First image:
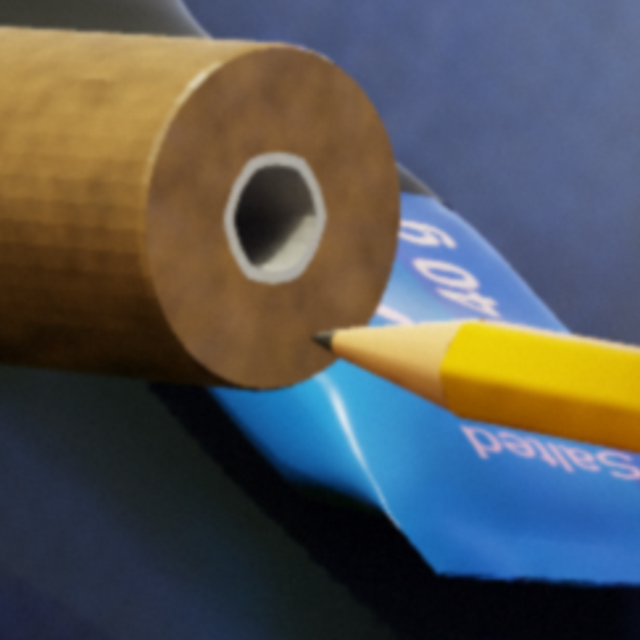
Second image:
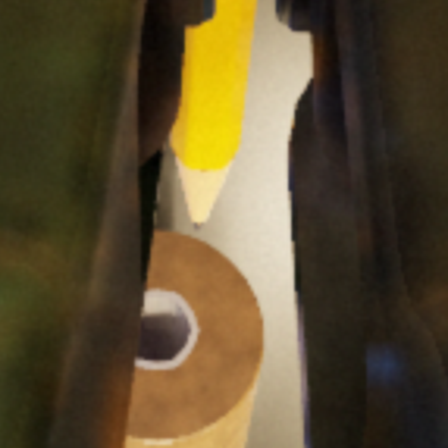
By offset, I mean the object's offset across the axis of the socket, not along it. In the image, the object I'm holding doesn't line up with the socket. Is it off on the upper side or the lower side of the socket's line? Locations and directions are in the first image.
lower
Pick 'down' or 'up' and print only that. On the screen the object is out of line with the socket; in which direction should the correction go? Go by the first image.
up
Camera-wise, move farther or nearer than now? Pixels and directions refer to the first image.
Farther
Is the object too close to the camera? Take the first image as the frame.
Yes.
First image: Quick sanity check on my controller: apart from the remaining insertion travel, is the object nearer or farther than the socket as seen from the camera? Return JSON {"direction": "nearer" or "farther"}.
{"direction": "nearer"}
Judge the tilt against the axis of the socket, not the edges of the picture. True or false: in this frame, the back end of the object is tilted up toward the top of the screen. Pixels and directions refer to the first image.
False
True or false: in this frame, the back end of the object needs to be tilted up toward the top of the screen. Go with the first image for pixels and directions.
True
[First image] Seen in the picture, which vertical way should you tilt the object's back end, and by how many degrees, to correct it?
Up, 4°
